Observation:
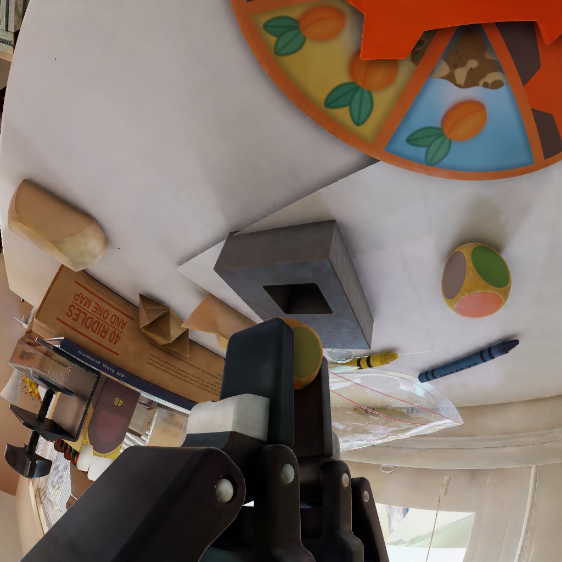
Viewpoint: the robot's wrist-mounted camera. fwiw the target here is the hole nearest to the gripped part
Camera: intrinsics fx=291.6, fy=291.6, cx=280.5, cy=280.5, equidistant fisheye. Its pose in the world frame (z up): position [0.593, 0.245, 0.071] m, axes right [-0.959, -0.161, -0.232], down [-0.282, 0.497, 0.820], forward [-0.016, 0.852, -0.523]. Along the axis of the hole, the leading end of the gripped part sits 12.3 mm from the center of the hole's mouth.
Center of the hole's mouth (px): (298, 300)
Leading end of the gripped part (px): (291, 329)
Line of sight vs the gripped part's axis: 67°
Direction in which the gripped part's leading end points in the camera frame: [0.29, -0.81, 0.52]
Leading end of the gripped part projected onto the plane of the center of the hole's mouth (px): (298, 300)
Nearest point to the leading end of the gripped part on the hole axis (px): (291, 329)
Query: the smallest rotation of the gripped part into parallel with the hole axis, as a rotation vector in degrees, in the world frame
[0, -4, 0]
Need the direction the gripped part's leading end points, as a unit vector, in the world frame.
[-0.06, -0.01, -1.00]
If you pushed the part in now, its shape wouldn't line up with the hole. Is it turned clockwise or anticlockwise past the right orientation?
It's turned anticlockwise past it.
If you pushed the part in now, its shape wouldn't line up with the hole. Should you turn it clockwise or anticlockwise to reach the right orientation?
Turn it clockwise.
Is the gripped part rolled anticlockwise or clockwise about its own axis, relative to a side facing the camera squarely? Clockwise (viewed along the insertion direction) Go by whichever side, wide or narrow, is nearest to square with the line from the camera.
Clockwise
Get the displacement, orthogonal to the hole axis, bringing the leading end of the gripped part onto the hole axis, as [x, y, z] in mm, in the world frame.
[-0.1, -0.1, 0.0]
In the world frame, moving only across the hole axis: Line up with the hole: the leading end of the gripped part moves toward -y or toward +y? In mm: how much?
-y, 0.1 mm
